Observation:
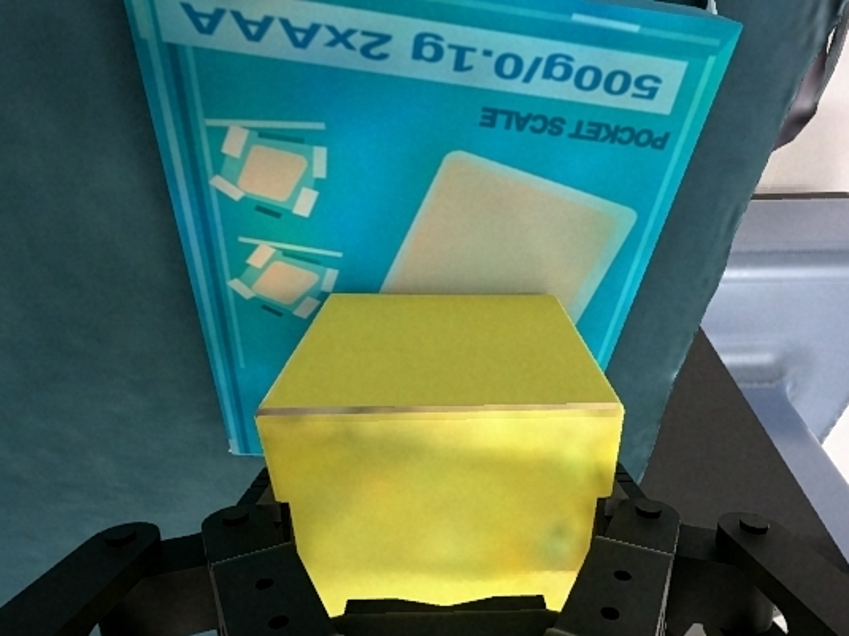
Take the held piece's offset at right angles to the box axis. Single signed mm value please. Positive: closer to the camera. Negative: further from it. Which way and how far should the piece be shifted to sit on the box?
30
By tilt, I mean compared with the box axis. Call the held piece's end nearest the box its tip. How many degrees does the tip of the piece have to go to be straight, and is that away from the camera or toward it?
14.6°, toward the camera
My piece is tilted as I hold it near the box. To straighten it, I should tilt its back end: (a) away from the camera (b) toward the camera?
a
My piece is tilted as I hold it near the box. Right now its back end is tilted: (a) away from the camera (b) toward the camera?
b
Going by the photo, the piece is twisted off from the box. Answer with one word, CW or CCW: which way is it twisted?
CCW
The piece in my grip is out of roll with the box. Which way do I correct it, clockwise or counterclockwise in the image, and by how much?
Clockwise, by 6.2°.
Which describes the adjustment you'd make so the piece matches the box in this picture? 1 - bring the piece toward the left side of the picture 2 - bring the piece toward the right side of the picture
1
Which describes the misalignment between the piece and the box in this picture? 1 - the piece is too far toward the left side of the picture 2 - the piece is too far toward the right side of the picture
2
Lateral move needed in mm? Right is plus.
-8 mm
